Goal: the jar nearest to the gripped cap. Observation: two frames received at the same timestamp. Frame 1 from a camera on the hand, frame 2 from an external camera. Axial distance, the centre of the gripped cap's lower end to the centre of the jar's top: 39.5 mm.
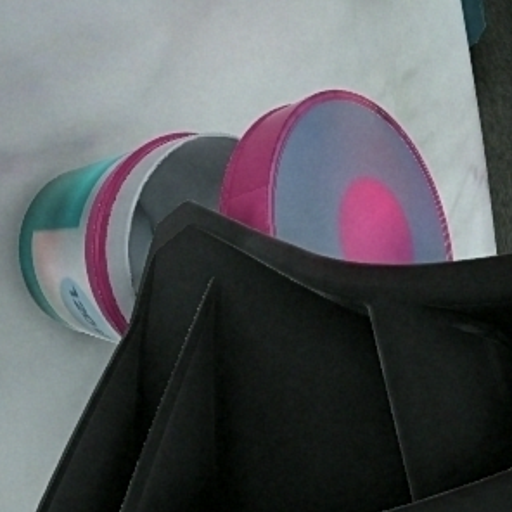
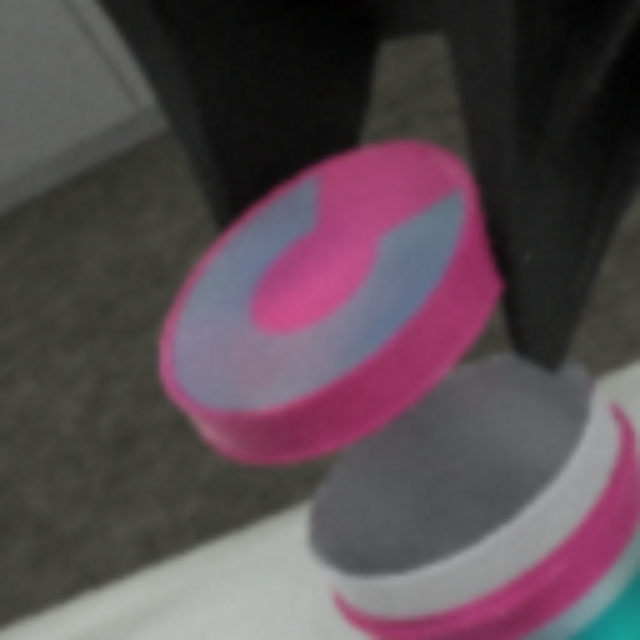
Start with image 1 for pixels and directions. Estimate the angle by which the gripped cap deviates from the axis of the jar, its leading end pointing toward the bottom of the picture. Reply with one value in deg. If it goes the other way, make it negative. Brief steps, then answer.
Leading end at x=338, y=248
10 mm back along its center line: x=371, y=241
If it were straight, that would be at x=372, y=248
The difference has a component of 7.4 px toward the top of the picture
At about 4.33 px/mm, that's 7.4 / 4.33 = 1.7 mm
Its rear end leans asin(1.7 / 10) = 10° that way, so its leading end points toward the bottom of the picture
Final answer: 10

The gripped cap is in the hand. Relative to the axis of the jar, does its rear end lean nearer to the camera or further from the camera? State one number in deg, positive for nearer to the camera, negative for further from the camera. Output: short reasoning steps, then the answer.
If it were straight, the gripped cap would be seen about 53° from end-on
It's seen about 52° from end-on
Its rear end leans 53 - 52 = 1° nearer to the camera, so its leading end points further from the camera
Final answer: 1
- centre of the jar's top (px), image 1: x=228, y=249
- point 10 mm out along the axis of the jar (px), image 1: x=251, y=249
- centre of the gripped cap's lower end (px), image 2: x=346, y=317
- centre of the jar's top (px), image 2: x=447, y=460
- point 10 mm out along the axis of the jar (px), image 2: x=423, y=425
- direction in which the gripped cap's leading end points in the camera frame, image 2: [0.50, 0.63, 0.59]
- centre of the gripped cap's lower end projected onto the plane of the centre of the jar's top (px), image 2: x=444, y=461
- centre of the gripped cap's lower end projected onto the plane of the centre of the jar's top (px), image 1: x=229, y=249

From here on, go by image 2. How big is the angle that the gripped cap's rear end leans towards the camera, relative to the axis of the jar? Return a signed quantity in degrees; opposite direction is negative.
9

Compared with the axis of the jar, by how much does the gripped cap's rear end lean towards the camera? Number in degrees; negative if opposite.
9
